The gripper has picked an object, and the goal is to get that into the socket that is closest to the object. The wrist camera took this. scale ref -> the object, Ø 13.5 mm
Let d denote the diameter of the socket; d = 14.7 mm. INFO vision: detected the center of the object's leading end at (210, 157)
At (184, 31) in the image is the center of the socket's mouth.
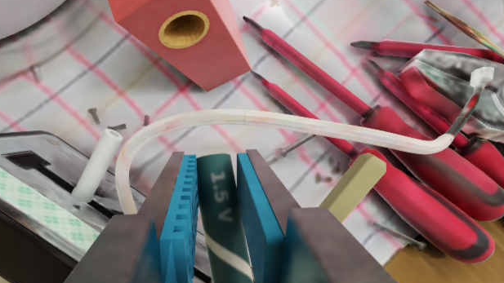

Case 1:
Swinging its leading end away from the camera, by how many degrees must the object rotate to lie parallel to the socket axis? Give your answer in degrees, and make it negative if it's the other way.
-1

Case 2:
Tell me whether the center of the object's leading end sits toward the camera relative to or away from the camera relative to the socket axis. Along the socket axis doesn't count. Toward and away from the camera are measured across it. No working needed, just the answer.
Toward

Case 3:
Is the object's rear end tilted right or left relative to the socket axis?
Left
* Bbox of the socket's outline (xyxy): [163, 14, 205, 45]
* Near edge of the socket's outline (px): (180, 16)
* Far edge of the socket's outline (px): (188, 44)
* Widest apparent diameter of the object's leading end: 40 px
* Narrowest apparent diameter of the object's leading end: 8 px
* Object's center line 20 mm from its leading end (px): (221, 215)
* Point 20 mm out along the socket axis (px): (202, 86)
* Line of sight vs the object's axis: 79°
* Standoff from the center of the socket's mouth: 0.0445 m
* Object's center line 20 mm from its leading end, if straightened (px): (229, 213)
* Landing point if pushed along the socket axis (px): (169, 32)
